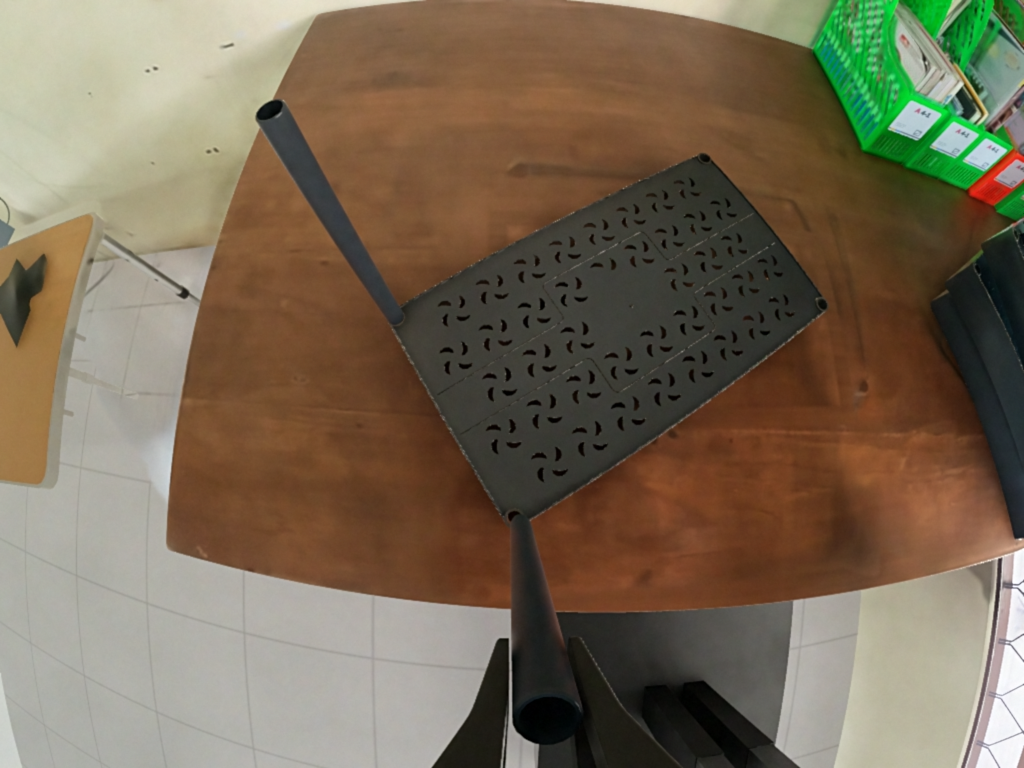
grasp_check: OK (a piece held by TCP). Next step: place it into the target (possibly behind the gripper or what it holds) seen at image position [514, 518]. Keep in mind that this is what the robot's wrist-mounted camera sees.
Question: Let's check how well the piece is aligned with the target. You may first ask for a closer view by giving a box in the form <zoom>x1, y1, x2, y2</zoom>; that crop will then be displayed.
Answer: <zoom>480, 470, 580, 570</zoom>
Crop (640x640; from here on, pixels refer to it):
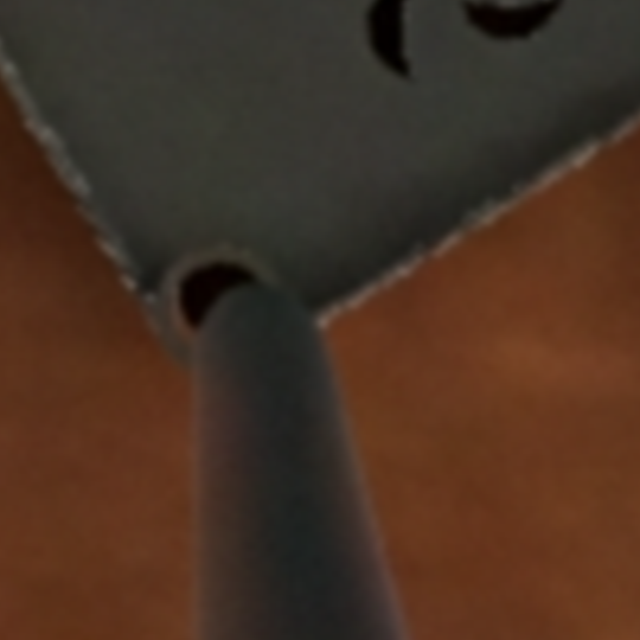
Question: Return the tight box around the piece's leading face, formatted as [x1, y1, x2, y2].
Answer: [204, 283, 307, 383]
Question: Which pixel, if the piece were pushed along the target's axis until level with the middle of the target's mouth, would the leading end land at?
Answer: [255, 328]
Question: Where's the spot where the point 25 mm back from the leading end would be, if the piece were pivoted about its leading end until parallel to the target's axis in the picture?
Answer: [257, 342]
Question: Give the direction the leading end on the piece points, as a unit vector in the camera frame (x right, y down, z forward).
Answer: [-0.01, 0.12, 0.99]
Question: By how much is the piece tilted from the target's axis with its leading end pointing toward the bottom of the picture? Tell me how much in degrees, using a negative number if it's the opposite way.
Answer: -7
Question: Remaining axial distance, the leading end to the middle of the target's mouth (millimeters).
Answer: Can't tell exactly when looking along the axis: probably 0 to 25 mm. A side view would settle it.
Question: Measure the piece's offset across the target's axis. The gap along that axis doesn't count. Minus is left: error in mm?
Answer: 4.5 mm
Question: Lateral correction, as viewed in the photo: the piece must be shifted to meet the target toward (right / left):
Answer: Left
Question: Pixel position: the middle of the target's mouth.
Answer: [219, 311]
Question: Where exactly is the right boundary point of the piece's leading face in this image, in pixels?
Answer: [308, 332]
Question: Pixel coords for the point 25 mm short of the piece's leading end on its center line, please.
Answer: [261, 369]
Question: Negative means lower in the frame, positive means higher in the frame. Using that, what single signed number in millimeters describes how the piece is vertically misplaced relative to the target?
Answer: -2.2 mm
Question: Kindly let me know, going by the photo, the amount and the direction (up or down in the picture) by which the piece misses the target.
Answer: Down, 2.2 mm
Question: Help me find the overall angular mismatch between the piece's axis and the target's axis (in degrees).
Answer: 7
